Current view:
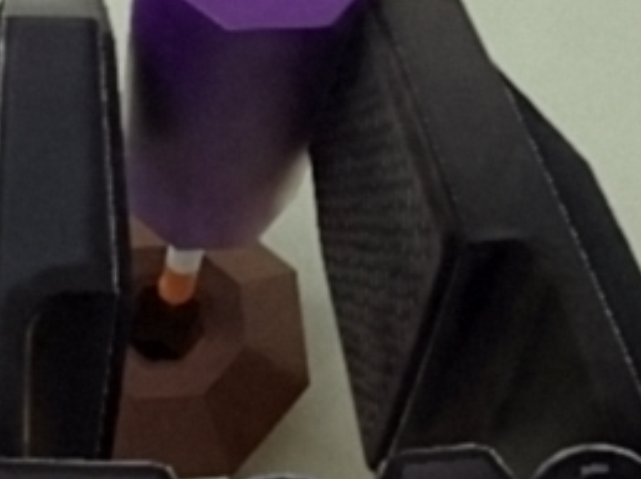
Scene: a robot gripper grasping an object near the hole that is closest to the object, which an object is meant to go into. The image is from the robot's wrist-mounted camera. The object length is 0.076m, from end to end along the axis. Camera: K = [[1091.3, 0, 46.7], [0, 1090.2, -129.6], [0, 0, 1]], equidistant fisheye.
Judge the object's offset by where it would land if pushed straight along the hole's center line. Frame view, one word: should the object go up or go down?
down
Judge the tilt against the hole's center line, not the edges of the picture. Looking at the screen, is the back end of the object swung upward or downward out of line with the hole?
upward
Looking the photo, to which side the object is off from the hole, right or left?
Right
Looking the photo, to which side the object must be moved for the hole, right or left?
Left
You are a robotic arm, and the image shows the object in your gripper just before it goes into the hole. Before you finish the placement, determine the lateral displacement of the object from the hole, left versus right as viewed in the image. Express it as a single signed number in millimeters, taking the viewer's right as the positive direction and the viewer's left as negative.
+1.0 mm
